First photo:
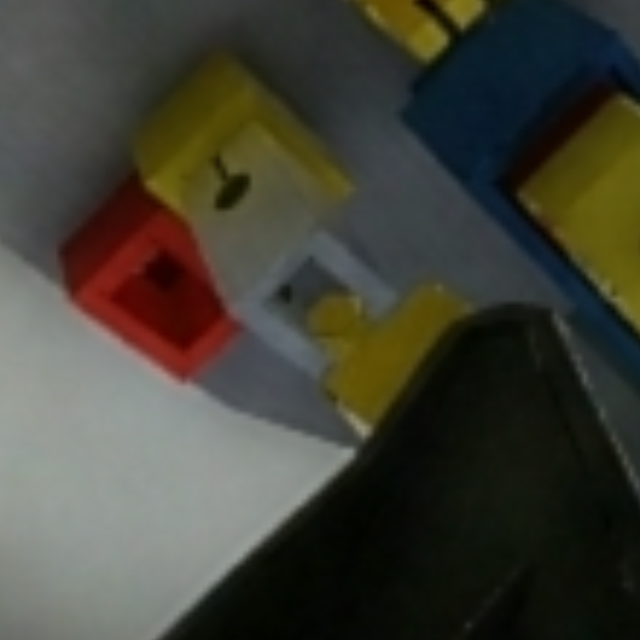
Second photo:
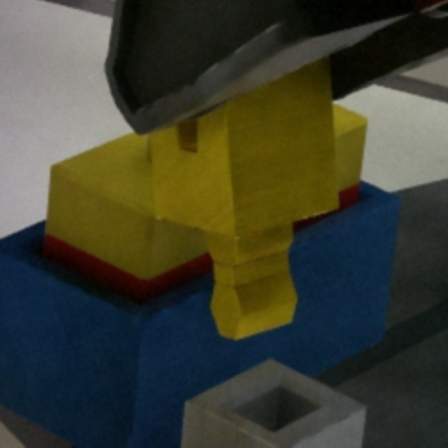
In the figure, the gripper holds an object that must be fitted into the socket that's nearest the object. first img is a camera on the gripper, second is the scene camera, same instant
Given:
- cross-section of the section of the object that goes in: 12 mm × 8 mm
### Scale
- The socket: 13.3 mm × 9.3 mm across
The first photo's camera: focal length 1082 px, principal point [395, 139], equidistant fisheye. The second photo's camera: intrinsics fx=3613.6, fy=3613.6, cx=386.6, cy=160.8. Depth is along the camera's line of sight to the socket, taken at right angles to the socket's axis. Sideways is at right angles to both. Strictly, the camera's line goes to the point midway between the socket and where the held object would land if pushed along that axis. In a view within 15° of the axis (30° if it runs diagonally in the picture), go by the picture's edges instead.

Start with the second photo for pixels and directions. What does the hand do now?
Swing the object's tail end 10.0° to the right and 11.0° nearer to the camera, pivoting on its leading end. Turn it 10.6° anticlockwise, as seen from its tail end. Shift the object 5 mm to the right and 2 mm further from the camera. Then slide it straight in.
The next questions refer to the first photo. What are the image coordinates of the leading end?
[337, 328]
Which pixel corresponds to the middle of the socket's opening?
[316, 305]
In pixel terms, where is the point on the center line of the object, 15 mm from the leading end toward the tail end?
[392, 367]
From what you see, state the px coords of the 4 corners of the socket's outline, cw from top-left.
[265, 303], [311, 259], [366, 306], [321, 348]
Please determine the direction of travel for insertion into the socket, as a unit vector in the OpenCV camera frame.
[-0.35, -0.39, 0.85]
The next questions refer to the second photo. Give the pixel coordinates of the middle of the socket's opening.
[276, 403]
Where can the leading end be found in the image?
[255, 329]
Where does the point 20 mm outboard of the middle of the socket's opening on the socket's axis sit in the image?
[289, 295]
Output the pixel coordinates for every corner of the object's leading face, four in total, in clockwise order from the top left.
[216, 335], [273, 317], [295, 323], [237, 341]
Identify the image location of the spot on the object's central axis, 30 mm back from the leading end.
[243, 150]
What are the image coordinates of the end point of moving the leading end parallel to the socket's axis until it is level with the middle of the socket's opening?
[247, 406]
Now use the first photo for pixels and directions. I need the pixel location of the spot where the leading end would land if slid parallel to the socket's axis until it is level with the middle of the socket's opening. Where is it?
[309, 280]
